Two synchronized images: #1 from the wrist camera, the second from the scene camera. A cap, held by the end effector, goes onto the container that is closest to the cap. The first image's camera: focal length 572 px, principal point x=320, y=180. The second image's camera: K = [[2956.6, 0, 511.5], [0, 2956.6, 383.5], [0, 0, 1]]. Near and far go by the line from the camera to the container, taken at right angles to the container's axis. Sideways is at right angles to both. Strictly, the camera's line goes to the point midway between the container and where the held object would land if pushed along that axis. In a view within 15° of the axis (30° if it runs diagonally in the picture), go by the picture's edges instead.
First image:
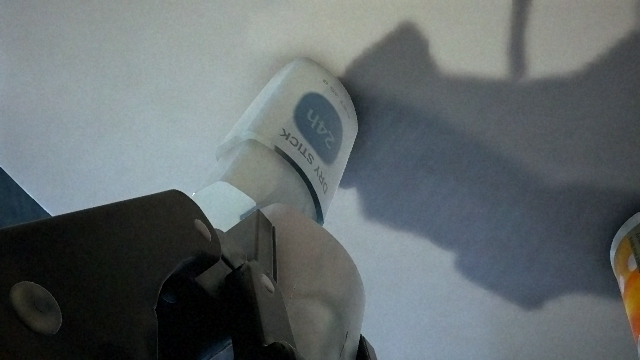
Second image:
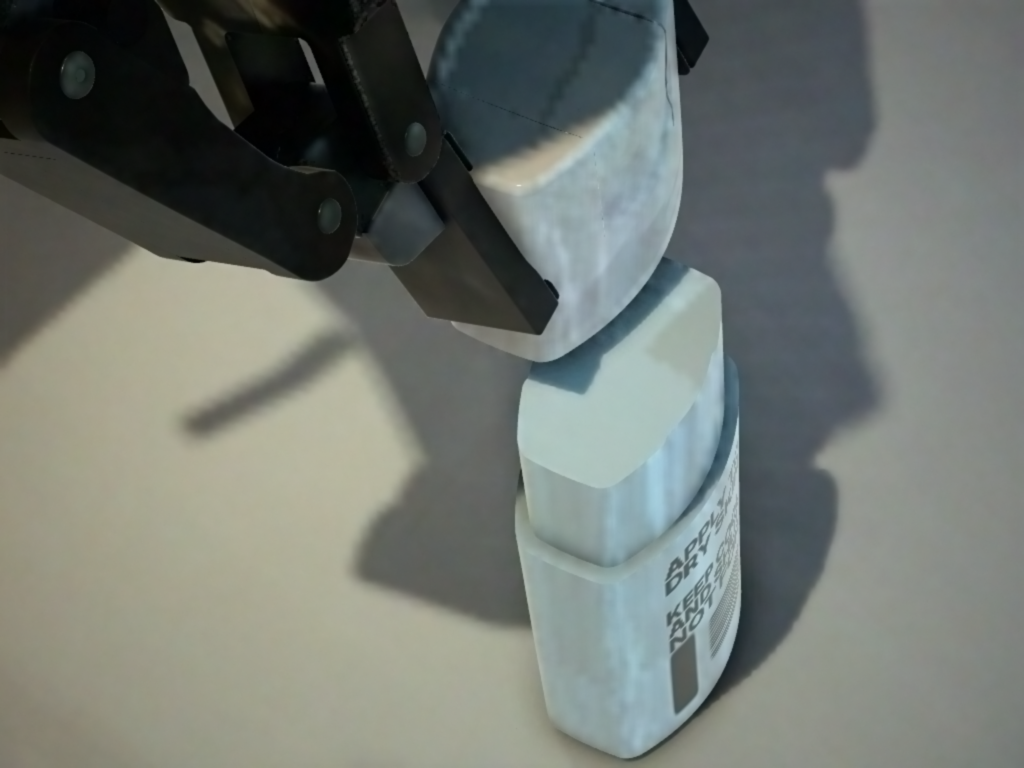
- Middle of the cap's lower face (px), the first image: x=303, y=265
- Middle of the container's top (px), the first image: x=244, y=236
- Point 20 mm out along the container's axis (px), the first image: x=220, y=279
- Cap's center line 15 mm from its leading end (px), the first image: x=290, y=300
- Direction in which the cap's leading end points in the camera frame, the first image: [0.21, -0.53, 0.82]
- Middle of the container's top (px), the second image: x=619, y=365
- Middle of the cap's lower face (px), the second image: x=566, y=231
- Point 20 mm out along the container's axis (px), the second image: x=613, y=296
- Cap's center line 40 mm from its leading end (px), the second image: x=545, y=74
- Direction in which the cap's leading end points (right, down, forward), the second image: [0.09, 0.50, 0.86]
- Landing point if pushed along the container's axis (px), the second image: x=568, y=254
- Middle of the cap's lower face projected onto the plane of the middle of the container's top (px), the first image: x=308, y=251
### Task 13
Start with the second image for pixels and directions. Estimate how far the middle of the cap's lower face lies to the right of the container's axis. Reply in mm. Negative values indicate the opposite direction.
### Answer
-5.8
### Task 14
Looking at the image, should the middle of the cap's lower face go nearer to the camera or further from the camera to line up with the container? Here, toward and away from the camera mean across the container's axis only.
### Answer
Nearer
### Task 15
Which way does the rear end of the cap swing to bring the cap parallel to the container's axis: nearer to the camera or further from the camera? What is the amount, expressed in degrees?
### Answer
Nearer, 1°
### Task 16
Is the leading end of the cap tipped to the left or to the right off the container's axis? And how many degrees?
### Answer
Right, 1°
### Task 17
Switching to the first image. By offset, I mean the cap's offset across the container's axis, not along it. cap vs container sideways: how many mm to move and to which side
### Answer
20.0 mm, left
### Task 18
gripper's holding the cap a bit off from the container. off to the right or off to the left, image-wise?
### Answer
to the right
